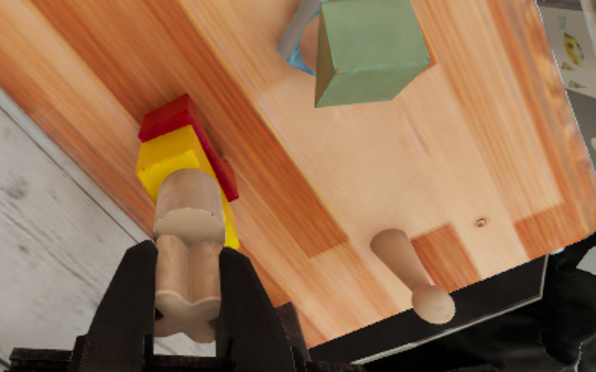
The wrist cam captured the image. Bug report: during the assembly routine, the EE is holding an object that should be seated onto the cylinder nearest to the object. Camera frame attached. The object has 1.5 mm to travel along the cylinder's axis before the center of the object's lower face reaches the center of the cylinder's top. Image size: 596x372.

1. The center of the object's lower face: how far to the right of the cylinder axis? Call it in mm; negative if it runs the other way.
-1.5

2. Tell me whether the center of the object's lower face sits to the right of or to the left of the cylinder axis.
left
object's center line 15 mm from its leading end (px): [185, 294]
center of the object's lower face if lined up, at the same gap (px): [189, 240]

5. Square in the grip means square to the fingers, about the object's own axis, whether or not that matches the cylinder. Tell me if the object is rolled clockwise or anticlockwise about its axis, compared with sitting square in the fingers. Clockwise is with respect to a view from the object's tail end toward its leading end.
clockwise

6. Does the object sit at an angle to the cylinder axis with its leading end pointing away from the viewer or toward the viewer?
toward

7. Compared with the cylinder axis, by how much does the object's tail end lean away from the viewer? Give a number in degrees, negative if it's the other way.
+5
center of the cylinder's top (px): [189, 237]
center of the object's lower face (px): [185, 261]

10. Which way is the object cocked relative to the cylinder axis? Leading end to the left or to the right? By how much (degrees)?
1° left

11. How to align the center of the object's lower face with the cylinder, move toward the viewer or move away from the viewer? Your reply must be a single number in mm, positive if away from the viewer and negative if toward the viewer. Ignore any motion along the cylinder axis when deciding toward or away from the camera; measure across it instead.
-10.6

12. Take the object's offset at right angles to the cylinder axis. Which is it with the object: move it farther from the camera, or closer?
Move it closer to the camera, 10.6 mm.
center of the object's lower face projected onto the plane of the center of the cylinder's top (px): [185, 258]
